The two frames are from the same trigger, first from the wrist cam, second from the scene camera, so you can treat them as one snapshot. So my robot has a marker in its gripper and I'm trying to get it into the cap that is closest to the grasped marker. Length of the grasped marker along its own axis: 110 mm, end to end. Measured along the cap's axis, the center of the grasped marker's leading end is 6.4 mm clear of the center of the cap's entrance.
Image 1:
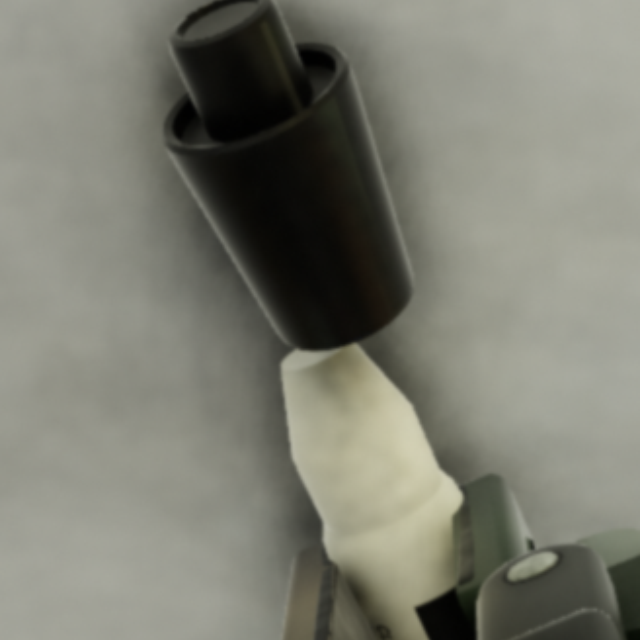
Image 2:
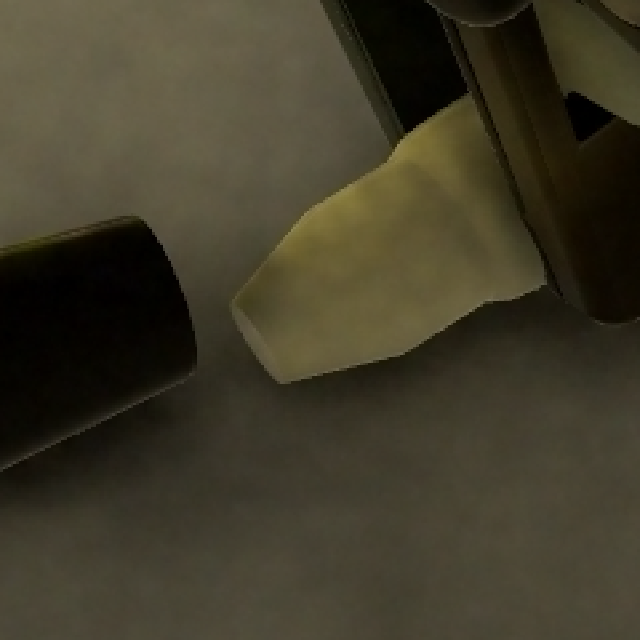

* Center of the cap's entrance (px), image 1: x=344, y=303
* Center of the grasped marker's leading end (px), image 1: x=314, y=351
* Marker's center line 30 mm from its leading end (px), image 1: x=420, y=579
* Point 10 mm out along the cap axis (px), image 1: x=378, y=380
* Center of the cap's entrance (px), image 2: x=155, y=296
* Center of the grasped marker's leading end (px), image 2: x=256, y=342
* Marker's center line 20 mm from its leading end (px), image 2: x=450, y=221
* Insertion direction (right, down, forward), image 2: [-0.93, 0.31, -0.20]
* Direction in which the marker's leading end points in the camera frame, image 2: [-0.86, 0.51, -0.09]
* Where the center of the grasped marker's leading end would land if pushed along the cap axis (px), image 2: x=188, y=369
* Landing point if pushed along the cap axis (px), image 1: x=291, y=302

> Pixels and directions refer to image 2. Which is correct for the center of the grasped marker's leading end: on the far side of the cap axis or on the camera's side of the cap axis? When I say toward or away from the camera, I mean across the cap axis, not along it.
Camera's side

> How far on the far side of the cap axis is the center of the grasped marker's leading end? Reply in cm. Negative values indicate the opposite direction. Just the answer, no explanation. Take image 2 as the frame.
-0.13

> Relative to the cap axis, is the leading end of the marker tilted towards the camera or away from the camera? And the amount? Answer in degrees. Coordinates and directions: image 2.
Away, 8°

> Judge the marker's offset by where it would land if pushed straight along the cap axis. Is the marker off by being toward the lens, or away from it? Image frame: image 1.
Away from the lens, 4.7 mm.

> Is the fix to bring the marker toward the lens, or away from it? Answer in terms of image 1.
Toward the lens, 4.7 mm.

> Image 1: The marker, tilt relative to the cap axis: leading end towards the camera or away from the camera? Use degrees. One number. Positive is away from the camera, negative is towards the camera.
+13
